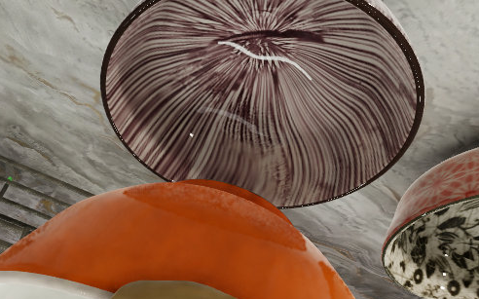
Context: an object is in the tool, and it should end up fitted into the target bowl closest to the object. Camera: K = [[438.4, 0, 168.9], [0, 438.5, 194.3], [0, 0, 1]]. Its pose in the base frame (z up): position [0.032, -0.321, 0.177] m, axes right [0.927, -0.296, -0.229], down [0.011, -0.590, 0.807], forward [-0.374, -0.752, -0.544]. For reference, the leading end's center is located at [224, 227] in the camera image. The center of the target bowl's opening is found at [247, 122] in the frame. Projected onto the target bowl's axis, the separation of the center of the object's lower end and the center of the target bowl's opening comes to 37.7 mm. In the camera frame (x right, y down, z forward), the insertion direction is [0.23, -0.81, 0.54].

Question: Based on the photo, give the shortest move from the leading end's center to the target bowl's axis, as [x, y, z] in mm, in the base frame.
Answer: [5.0, 13.0, 0.0]

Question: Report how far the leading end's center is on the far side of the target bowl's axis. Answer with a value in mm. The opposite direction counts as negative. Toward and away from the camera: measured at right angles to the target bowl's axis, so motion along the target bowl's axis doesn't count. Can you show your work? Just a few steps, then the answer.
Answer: Leading end at [224, 227], target bowl at [247, 122]
Gap along the axis ≈ 37.7 mm
Pushed straight in, it lands at [240, 146]
Its miss has a component of 24.8 px farther from the camera
Scale that way ≈ 1.78 px/mm
Offset = 24.8 / 1.78 = 13.9 mm
Answer: 13.9

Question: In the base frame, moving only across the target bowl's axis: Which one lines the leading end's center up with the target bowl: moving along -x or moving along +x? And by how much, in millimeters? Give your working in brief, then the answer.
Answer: Move right ≈ 1.0 mm, along [0.96, -0.29, 0.00]
Move farther from the camera ≈ -13.9 mm, along [-0.29, -0.96, 0.00]
x: 1.0 × 0.96 + -13.9 × -0.29 = 5.0 mm
Answer: 5.0 mm +x

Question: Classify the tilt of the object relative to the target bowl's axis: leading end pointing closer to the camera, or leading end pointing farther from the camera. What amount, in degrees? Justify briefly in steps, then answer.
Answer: If it were straight, the object would be seen about 60° from end-on
It's seen about 58° from end-on
Its tail end leans 60 - 58 = 2° closer to the camera, so its leading end points farther from the camera
Answer: 2° farther

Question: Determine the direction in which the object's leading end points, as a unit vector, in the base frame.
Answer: [0.13, -0.08, -0.99]

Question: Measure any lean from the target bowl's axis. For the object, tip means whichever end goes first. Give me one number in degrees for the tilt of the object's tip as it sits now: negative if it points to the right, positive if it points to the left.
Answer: -9°

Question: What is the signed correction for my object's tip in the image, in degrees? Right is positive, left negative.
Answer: -9°

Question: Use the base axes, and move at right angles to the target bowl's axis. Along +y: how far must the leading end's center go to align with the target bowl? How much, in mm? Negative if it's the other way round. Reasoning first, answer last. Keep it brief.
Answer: Move right ≈ 1.0 mm, along [0.96, -0.29, 0.00]
Move farther from the camera ≈ -13.9 mm, along [-0.29, -0.96, 0.00]
y: 1.0 × -0.29 + -13.9 × -0.96 = 13.1 mm
Answer: 13.1

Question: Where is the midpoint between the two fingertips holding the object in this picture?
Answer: [162, 294]

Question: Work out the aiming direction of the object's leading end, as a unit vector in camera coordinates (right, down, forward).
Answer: [0.37, -0.75, 0.54]

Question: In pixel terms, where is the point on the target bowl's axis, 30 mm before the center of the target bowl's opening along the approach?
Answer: [235, 187]

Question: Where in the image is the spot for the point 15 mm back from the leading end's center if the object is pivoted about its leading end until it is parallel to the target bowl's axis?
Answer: [217, 265]

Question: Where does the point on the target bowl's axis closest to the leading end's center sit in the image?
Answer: [231, 206]
